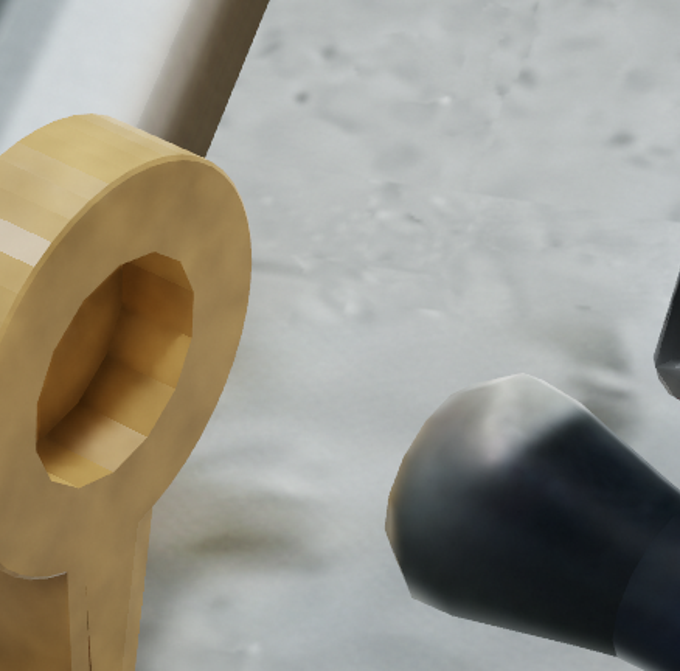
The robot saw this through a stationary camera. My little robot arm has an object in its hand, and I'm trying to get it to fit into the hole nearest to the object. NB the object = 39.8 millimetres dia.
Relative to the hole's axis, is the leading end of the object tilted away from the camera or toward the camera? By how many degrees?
1° toward

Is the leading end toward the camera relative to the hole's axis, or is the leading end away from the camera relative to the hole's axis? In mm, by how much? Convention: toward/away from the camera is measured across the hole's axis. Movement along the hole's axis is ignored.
8.0 mm away

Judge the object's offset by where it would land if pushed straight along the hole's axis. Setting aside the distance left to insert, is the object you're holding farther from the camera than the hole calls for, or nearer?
Farther

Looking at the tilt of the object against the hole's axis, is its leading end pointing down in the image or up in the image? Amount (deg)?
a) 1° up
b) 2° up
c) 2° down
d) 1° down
b

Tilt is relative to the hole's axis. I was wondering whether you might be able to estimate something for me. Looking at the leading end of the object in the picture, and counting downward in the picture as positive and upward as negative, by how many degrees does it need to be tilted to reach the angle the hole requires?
+2°

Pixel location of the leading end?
(440, 468)

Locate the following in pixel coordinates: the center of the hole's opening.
(116, 370)

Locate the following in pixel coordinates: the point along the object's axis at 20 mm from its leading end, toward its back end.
(545, 524)

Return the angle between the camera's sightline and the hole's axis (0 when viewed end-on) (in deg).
61

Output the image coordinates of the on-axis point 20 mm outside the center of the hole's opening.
(215, 418)

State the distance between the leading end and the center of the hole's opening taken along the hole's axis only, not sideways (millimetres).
55.3

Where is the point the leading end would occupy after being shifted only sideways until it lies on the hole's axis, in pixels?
(398, 506)

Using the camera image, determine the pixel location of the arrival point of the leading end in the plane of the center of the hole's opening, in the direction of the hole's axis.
(160, 335)

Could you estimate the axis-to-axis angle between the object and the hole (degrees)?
2
